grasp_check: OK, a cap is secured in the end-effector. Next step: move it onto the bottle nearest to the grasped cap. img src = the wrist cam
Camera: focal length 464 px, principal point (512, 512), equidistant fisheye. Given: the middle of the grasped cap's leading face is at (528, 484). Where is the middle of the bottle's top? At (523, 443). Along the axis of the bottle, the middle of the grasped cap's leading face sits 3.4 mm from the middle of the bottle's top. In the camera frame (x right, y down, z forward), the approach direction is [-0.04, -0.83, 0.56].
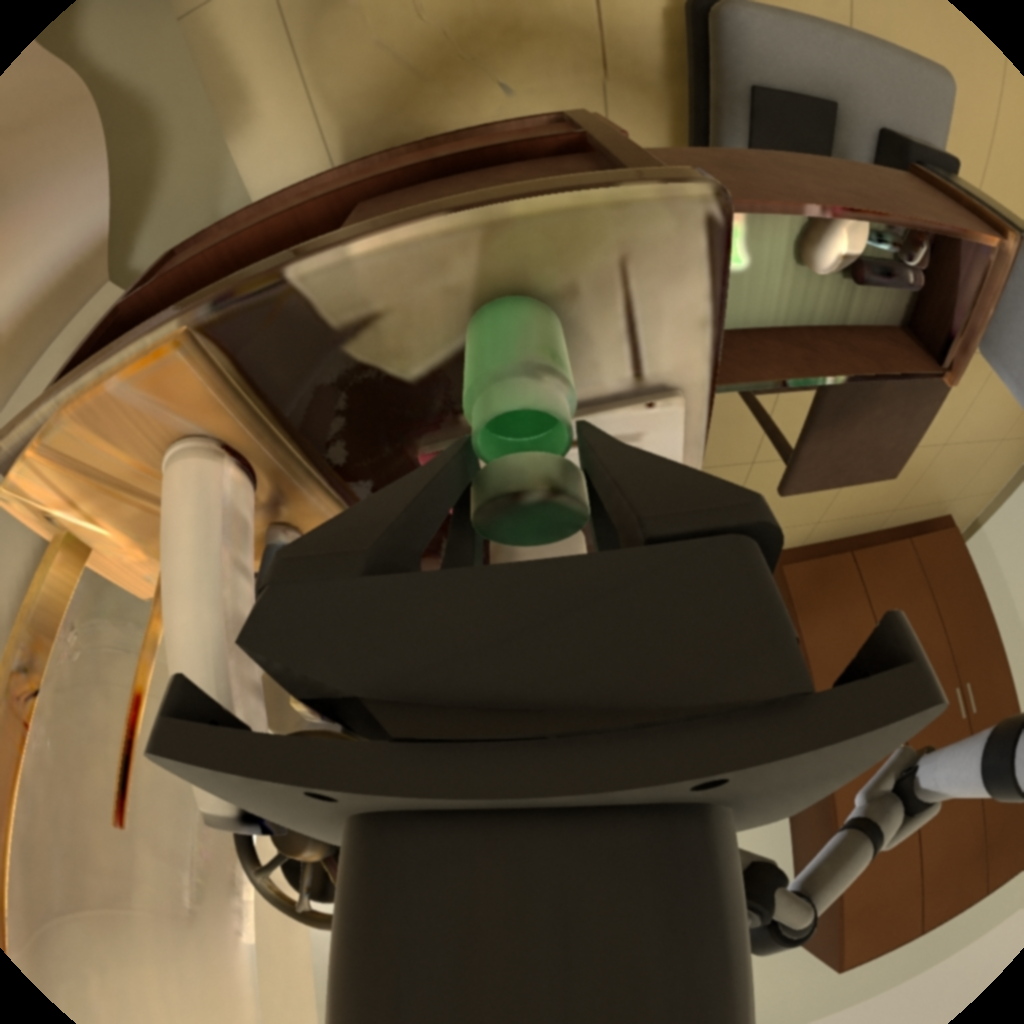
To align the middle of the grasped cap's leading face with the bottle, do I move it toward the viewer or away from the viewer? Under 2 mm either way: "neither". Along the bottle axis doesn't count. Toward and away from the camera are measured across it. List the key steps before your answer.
Leading end at (528, 484), bottle at (523, 443)
Gap along the axis ≈ 3.4 mm
Pushed straight on, it lands at (527, 474)
Its miss has a component of 31.8 px away from the viewer
Scale that way ≈ 2.55 px/mm
Offset = 31.8 / 2.55 = 12.5 mm
Answer: toward

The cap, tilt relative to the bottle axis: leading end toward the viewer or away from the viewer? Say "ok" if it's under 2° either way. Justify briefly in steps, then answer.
If it were straight, the cap would be seen about 53° from end-on
It's seen about 57° from end-on
Its back end leans 57 - 53 = 4° away from the viewer, so its leading end points toward the viewer
Answer: toward

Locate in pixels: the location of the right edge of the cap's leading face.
(584, 481)

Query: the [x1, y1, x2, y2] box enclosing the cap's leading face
[471, 450, 584, 513]

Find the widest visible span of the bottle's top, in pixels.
103 px

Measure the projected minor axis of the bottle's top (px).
69 px

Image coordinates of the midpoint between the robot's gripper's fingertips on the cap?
(526, 446)

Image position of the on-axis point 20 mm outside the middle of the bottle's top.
(528, 511)

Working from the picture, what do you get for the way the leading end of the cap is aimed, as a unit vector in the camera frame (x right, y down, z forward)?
[-0.04, -0.87, 0.50]

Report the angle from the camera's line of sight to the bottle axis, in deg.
48°
